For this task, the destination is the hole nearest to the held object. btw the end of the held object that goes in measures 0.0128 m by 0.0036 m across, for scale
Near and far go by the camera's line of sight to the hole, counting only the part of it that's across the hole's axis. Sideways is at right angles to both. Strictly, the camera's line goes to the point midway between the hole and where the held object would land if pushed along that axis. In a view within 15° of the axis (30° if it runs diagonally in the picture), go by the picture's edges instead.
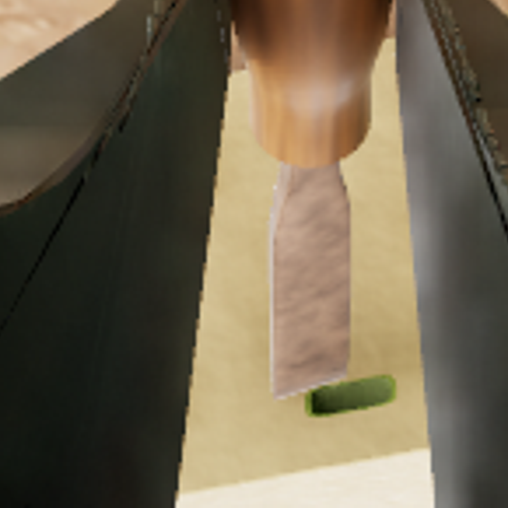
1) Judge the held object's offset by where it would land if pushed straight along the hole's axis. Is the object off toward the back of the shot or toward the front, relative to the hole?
Toward the back
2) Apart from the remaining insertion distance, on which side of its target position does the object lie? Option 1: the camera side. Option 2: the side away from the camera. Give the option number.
2
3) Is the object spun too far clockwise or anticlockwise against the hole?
anticlockwise
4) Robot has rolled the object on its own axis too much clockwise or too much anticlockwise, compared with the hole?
anticlockwise
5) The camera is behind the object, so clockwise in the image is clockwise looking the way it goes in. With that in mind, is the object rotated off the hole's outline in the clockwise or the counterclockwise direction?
It's rotated off in the counterclockwise direction.
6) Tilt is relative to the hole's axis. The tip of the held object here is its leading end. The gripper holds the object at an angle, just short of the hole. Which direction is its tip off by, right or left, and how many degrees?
Left, 14.1 degrees
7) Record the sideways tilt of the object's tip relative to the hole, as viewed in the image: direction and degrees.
Left, 14.1°
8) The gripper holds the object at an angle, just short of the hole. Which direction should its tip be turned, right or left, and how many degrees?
Right, 14.1 degrees
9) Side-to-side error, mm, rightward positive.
-5 mm
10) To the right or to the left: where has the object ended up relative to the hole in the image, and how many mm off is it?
To the left, 5 mm
